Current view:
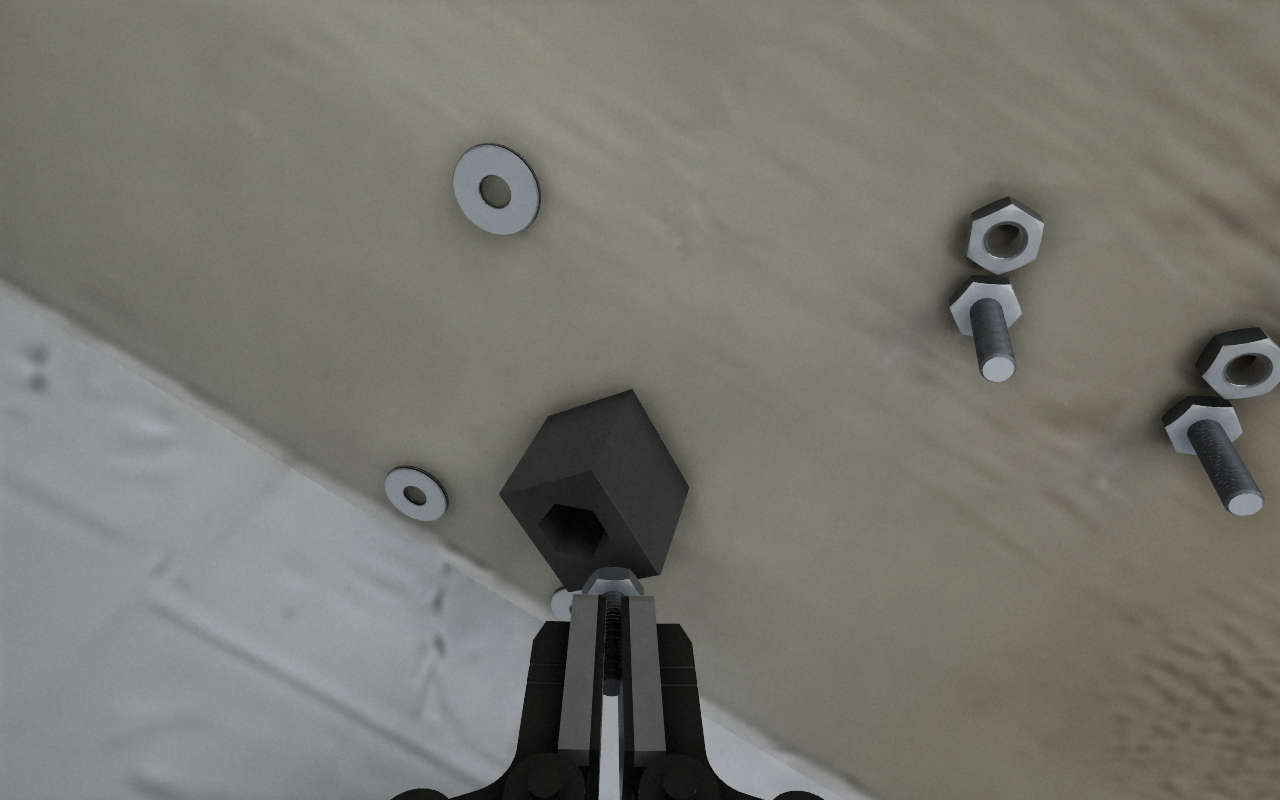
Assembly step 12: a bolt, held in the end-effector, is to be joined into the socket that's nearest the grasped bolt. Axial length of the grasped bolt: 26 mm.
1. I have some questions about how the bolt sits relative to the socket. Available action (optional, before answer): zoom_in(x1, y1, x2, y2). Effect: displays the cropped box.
zoom_in(490, 430, 770, 710)
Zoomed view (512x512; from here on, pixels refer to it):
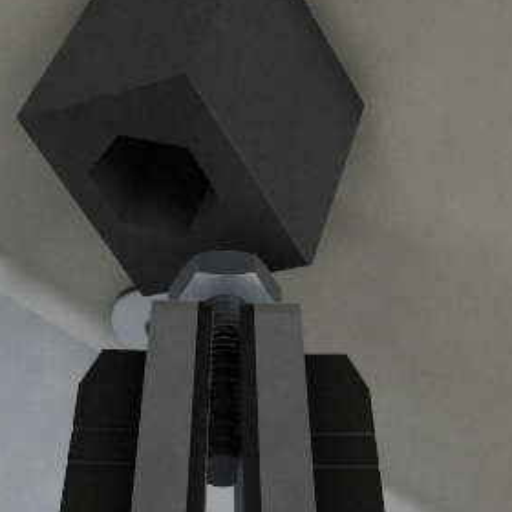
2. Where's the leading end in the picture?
(225, 286)
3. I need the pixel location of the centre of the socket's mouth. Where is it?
(153, 185)
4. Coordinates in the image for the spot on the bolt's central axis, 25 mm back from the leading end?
(222, 459)
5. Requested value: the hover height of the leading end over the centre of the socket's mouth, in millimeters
10 mm
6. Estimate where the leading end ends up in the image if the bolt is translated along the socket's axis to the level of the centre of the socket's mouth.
(247, 229)
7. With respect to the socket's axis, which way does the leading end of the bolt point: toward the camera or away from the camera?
away
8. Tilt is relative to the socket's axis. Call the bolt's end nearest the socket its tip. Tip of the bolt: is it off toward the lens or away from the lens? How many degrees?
Away from the lens, 9°
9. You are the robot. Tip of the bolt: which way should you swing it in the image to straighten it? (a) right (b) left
a
